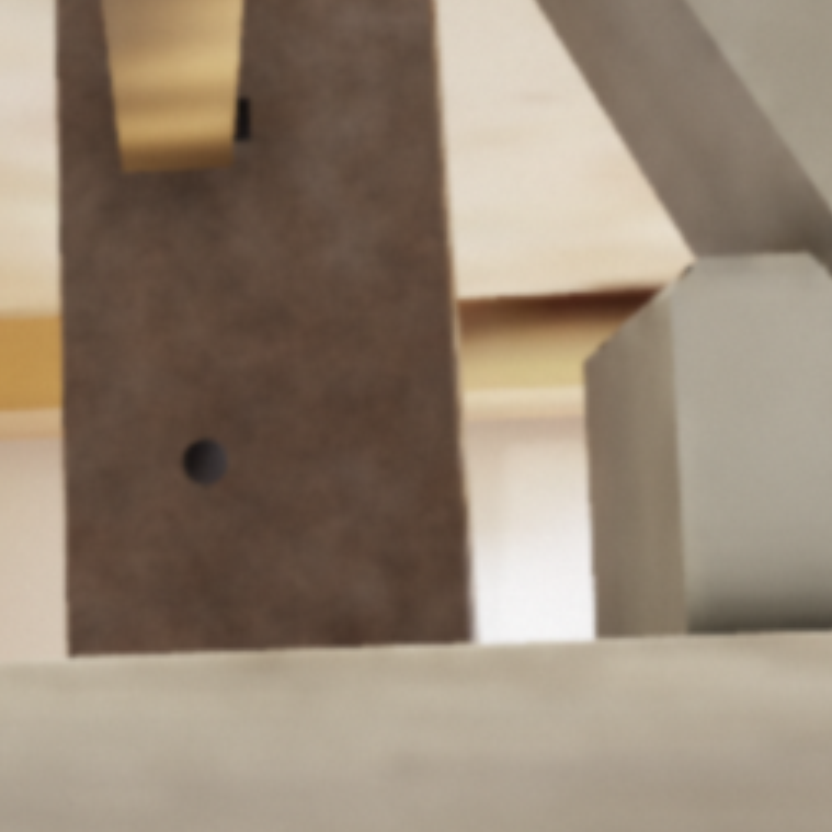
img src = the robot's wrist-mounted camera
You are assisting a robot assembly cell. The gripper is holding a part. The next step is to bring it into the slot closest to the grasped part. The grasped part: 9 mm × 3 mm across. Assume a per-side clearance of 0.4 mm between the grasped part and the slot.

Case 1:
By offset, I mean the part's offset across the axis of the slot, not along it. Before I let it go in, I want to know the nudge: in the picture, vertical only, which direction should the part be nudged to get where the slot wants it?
Up
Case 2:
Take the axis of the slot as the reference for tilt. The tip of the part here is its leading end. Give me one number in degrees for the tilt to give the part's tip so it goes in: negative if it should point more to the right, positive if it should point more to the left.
-6.3°
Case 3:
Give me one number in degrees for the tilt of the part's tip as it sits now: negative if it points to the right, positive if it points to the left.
+6.3°
